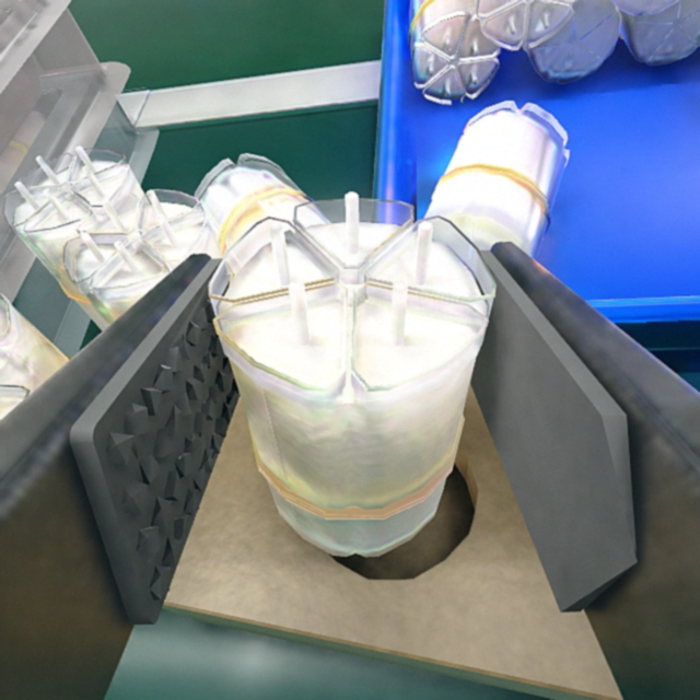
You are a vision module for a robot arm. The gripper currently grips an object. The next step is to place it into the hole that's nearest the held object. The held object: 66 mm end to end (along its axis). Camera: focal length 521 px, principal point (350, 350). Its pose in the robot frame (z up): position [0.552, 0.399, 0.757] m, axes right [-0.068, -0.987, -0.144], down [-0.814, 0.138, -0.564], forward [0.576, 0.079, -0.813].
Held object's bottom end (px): (357, 474)
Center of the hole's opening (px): (388, 487)
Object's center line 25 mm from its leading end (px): (355, 412)
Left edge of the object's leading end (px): (274, 494)
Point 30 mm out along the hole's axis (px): (374, 429)
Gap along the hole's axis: 3.3 mm
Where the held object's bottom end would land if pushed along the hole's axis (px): (359, 479)

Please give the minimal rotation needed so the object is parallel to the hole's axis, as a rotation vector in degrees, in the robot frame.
[-7, -6, 0]

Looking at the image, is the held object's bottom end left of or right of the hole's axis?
Left

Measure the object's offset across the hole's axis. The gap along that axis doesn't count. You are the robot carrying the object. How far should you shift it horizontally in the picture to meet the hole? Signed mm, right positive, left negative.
+5.8 mm

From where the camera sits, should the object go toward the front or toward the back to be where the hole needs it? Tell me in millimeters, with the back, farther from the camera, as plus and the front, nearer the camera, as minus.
-3.8 mm

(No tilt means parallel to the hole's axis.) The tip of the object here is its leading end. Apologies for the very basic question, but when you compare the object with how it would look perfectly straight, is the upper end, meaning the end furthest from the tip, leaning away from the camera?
Yes

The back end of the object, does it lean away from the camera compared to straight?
Yes

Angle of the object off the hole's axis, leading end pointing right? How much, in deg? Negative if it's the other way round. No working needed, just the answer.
-8.1

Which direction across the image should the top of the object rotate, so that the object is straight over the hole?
Left

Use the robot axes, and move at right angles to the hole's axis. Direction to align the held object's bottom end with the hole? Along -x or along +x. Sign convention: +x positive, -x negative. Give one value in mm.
-2.6

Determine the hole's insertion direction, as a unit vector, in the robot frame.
[0.00, 0.00, -1.00]

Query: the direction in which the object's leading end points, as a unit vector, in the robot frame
[-0.10, 0.12, -0.99]

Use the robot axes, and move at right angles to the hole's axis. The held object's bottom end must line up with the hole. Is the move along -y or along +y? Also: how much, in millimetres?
6.4 mm -y
